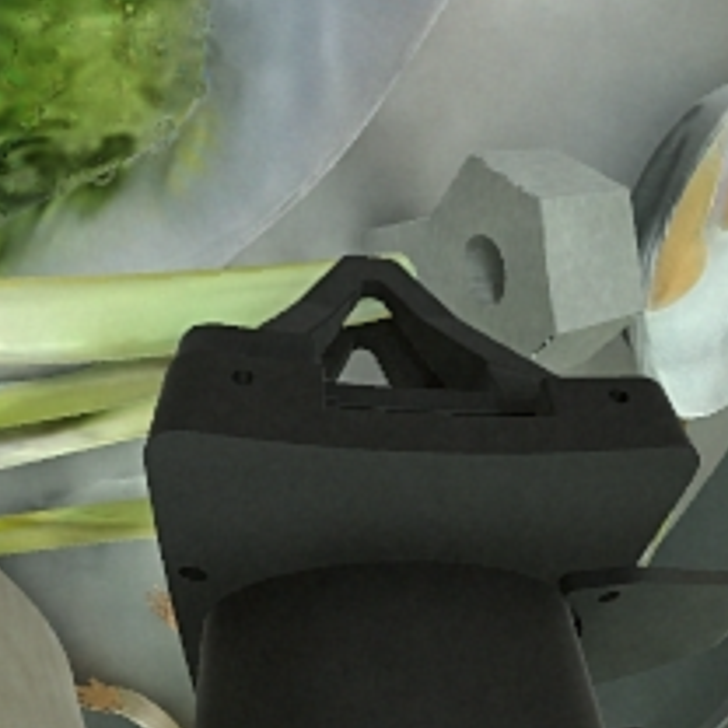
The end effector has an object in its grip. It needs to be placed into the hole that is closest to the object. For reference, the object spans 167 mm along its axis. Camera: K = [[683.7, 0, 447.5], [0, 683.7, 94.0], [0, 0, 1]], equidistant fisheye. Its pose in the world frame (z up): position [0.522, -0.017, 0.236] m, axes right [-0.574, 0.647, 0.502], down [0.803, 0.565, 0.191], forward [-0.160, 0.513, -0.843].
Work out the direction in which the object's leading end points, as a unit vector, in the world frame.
[-0.58, 0.81, 0.02]

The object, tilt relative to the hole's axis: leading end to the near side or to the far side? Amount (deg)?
near side, 2°

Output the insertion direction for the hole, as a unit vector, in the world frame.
[-0.57, 0.82, 0.00]

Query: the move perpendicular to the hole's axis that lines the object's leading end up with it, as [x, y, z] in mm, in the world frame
[0.6, 0.4, -2.2]

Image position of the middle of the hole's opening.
[483, 270]

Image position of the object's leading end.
[408, 282]

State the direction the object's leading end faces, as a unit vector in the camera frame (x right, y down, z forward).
[0.87, 0.00, 0.49]

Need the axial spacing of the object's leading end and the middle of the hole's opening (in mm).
25.6 mm

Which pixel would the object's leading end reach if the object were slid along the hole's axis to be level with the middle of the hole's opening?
[487, 271]

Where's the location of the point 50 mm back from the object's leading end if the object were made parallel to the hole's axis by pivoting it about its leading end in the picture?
[225, 303]
